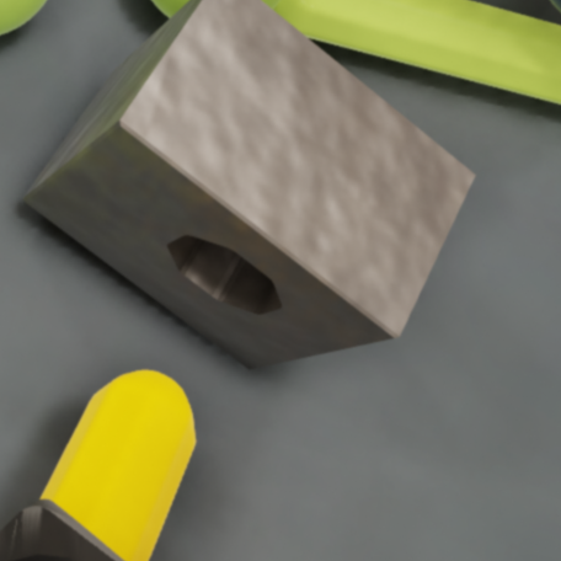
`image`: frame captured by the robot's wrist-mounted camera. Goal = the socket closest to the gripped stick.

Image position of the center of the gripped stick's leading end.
[156, 391]

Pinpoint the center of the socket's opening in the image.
[223, 275]

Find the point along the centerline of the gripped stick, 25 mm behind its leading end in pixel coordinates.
[101, 513]

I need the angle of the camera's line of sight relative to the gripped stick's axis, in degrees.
54°

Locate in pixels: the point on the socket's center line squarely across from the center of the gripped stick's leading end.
[158, 389]

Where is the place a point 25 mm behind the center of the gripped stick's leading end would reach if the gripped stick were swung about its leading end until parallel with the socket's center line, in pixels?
[80, 524]

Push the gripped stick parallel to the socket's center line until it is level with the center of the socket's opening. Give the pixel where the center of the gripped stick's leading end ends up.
[221, 279]

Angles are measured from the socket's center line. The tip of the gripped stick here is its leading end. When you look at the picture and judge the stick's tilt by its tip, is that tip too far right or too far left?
The tip is too far left.

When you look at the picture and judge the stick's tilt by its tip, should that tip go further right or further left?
The tip should go further right.

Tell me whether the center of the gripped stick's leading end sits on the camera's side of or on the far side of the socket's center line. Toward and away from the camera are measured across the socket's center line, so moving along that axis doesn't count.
far side

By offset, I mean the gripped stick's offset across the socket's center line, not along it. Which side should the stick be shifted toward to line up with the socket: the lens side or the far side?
the lens side

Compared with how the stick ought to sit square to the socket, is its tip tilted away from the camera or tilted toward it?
Away from the camera

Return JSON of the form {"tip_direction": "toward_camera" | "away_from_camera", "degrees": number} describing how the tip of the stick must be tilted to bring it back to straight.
{"tip_direction": "toward_camera", "degrees": 21}
